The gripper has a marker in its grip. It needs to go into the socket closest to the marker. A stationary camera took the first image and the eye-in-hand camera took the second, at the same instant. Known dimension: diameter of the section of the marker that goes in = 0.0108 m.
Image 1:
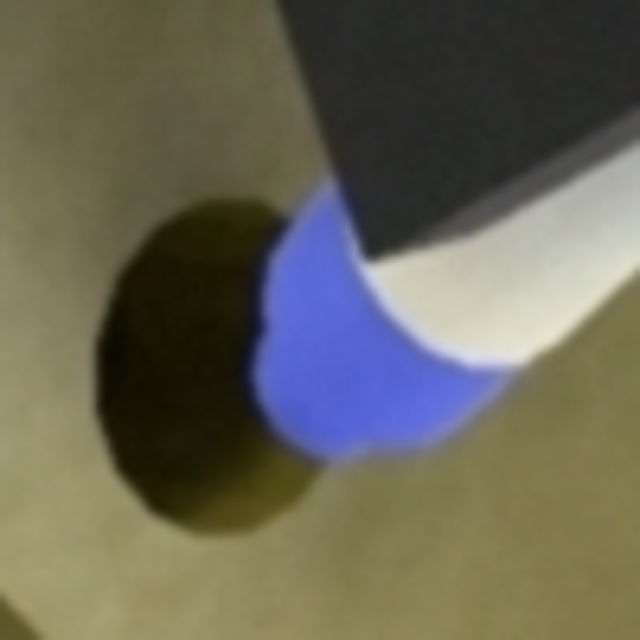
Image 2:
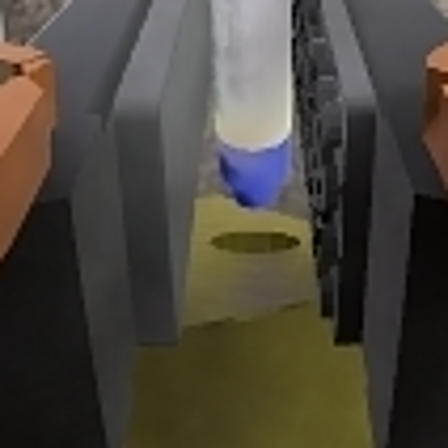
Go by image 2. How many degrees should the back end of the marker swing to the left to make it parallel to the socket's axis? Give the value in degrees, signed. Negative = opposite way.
0
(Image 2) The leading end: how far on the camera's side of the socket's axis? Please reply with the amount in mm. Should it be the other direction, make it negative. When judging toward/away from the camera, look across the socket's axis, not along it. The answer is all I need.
0.0
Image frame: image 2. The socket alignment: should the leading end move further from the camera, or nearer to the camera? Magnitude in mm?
0.0 mm
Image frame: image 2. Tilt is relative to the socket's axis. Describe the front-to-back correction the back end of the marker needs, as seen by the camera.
Leaning away from the camera
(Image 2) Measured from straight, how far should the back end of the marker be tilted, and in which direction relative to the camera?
30°, away from the camera
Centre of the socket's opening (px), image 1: [227, 371]
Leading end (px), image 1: [320, 385]
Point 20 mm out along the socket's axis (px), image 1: [496, 414]
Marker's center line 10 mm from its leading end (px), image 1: [428, 272]
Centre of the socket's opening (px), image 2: [254, 241]
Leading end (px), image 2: [254, 195]
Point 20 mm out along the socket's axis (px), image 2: [254, 114]
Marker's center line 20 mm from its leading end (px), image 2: [252, 88]
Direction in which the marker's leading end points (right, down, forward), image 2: [0.03, 0.85, 0.53]
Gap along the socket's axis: 7.4 mm
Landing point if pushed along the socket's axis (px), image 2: [254, 241]
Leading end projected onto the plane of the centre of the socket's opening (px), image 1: [228, 370]
